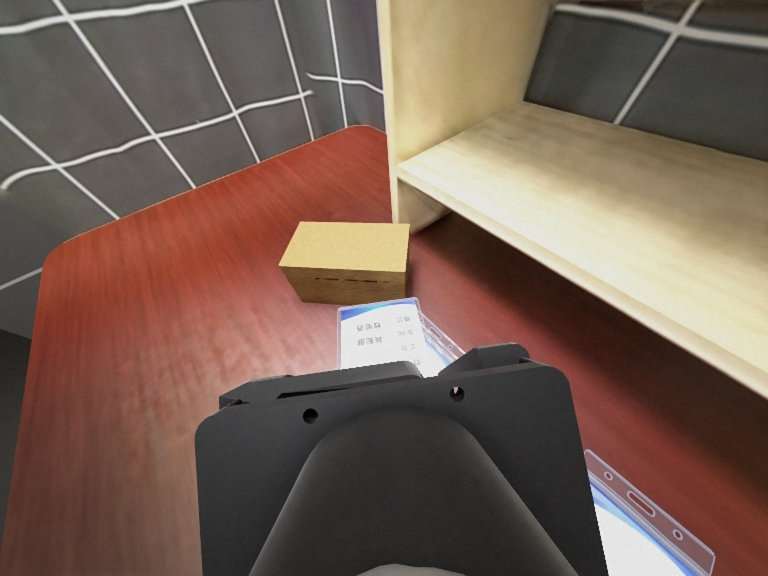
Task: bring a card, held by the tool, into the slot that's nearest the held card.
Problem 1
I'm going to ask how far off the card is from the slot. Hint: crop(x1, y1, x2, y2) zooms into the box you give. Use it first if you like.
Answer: crop(260, 200, 480, 420)
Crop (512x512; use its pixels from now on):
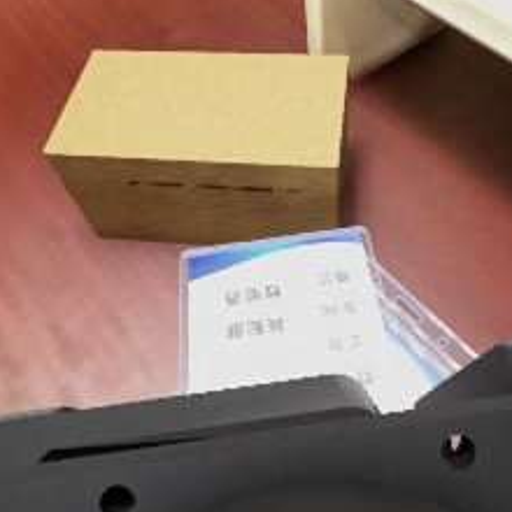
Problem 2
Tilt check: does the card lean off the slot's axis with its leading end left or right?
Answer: left
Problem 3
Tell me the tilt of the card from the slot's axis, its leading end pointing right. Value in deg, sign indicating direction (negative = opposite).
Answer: -12.5
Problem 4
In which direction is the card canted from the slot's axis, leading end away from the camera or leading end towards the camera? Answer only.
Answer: away
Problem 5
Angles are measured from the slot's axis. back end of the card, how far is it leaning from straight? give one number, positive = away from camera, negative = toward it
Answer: -8.4°
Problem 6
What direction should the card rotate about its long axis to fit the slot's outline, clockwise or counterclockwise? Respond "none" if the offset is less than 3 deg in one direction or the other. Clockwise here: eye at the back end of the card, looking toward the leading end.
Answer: none
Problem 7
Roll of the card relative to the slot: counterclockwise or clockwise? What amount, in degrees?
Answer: 0.0 deg
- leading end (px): [273, 237]
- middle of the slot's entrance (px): [213, 186]
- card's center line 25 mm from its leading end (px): [280, 294]
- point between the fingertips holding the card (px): [299, 444]
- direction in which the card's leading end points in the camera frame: [-0.12, -0.75, 0.66]
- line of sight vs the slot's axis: 54.5 deg
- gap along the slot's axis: 20.5 mm
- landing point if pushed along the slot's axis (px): [280, 194]
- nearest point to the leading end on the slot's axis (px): [202, 229]
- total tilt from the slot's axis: 15.1 deg
